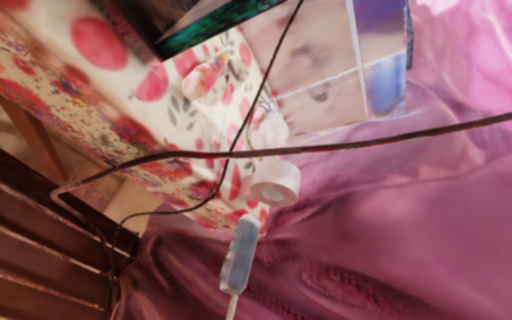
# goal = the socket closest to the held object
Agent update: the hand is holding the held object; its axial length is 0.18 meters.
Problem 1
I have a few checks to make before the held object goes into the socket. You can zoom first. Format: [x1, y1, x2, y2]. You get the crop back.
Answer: [180, 110, 360, 290]
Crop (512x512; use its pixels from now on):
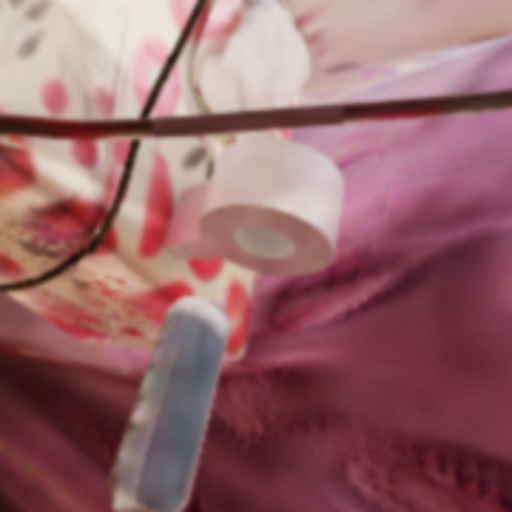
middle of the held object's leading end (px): [201, 309]
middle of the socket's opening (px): [264, 242]
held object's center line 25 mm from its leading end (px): [182, 379]
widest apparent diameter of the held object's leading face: 55 px
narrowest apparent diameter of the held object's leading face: 29 px
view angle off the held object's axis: 59 deg
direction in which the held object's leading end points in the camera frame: [0.21, -0.66, 0.72]
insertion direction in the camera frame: [0.24, -0.77, 0.59]
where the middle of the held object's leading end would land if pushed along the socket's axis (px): [225, 224]
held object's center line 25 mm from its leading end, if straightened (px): [181, 384]
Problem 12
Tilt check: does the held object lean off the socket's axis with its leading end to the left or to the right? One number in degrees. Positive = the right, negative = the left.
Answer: -1
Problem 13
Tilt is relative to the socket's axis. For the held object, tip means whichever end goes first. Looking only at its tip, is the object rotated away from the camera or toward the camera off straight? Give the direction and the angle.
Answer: Away from the camera, 10°
